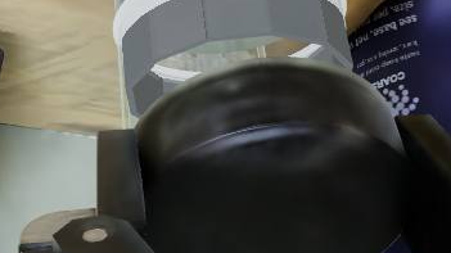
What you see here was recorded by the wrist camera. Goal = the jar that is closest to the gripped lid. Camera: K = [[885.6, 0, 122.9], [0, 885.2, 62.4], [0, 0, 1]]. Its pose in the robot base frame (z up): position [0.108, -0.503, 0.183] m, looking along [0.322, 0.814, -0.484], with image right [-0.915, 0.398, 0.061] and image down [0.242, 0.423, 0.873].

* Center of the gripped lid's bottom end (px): (259, 153)
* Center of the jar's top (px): (238, 90)
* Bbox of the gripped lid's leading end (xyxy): [125, 55, 394, 233]
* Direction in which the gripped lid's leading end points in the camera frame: [-0.05, -0.68, 0.73]
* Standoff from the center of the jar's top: 14 mm

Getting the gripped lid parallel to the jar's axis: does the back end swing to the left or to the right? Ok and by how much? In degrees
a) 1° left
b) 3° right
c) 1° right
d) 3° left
d

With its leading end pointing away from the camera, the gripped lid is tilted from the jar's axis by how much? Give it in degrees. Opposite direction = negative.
18

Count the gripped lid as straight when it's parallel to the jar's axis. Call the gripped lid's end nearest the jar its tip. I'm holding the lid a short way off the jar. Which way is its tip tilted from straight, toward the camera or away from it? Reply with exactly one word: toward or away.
away

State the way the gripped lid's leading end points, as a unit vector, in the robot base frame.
[0.12, 0.29, -0.95]

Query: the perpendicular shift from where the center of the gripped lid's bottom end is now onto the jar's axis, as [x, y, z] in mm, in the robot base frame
[2.3, -0.9, 0.0]

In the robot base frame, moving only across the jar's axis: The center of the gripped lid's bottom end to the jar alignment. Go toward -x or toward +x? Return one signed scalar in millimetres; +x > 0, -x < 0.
2

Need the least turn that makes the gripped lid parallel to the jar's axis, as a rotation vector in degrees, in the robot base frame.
[-17, 7, 0]
